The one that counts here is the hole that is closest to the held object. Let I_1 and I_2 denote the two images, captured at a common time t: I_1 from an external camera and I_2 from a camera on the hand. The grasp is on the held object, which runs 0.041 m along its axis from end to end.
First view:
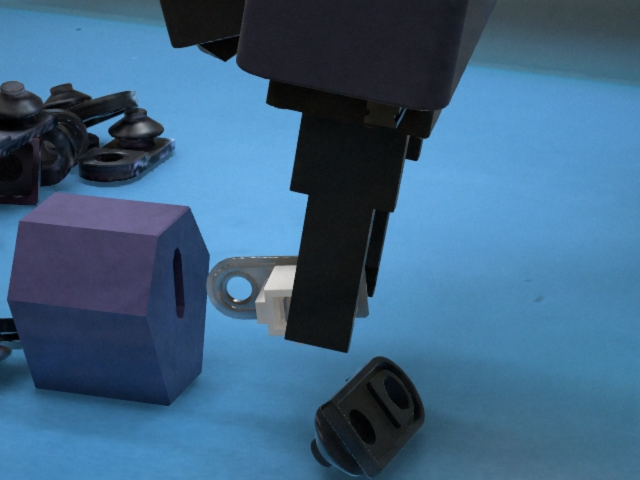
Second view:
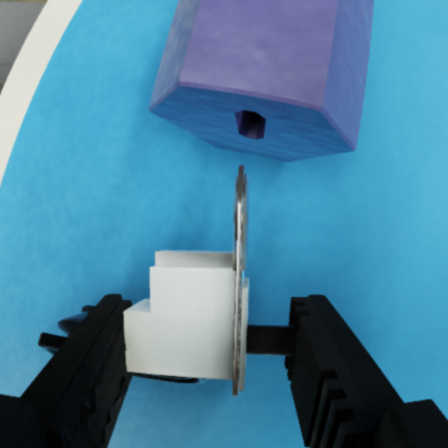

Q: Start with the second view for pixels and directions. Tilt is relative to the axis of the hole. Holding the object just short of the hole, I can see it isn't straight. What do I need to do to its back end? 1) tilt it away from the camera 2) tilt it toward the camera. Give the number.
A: 1
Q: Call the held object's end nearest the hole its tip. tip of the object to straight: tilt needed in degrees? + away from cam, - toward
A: -4°
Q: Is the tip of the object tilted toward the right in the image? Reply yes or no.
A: no
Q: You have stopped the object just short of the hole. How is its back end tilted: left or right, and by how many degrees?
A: Right, 11°
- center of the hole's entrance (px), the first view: (178, 284)
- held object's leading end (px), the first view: (206, 289)
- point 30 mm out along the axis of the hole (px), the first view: (288, 297)
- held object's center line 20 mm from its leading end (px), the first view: (284, 287)
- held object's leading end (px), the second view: (242, 166)
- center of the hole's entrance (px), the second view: (250, 126)
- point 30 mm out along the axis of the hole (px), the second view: (218, 282)
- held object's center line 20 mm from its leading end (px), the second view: (240, 274)
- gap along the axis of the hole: 7.8 mm
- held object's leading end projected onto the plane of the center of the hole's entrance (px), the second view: (250, 127)
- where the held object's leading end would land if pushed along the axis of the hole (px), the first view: (178, 285)
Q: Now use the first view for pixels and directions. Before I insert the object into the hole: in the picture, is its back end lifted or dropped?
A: Lifted
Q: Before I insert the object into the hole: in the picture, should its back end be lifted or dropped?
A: Dropped
